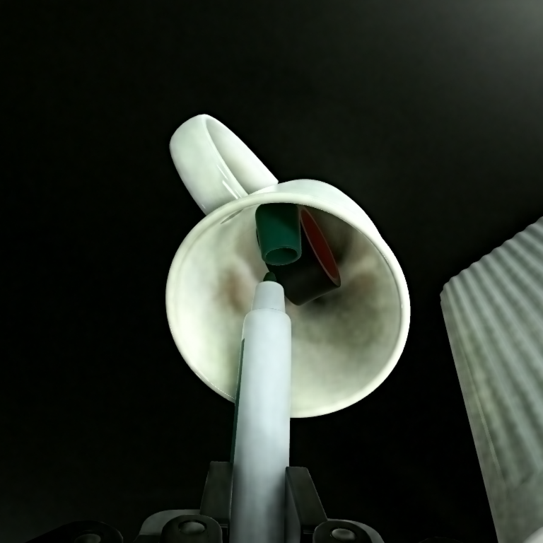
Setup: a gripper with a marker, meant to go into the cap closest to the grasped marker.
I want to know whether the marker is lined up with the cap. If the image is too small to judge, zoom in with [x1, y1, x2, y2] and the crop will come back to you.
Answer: [170, 190, 350, 370]
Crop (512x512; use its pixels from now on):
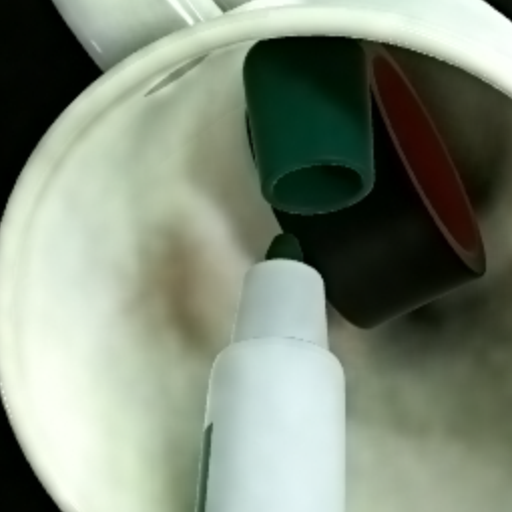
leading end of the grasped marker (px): [285, 238]
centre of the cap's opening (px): [318, 188]
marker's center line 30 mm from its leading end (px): [274, 433]
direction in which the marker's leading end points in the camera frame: [0.04, -0.80, 0.59]
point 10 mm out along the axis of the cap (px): [322, 250]
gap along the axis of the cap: 10 mm
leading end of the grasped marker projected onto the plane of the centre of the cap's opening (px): [281, 177]
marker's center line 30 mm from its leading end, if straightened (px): [298, 446]
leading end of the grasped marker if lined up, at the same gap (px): [322, 248]
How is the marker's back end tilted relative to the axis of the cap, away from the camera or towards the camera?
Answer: towards
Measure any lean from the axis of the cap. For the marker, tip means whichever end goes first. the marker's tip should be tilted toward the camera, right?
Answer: yes
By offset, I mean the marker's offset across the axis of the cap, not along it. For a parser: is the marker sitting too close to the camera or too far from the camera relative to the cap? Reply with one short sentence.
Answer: It is too close to the camera.
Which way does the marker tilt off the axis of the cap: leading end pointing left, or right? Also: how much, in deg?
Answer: right, 5°
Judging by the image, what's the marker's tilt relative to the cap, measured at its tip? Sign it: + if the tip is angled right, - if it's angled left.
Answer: 5°
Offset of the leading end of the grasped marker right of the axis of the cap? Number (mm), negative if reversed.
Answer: -5
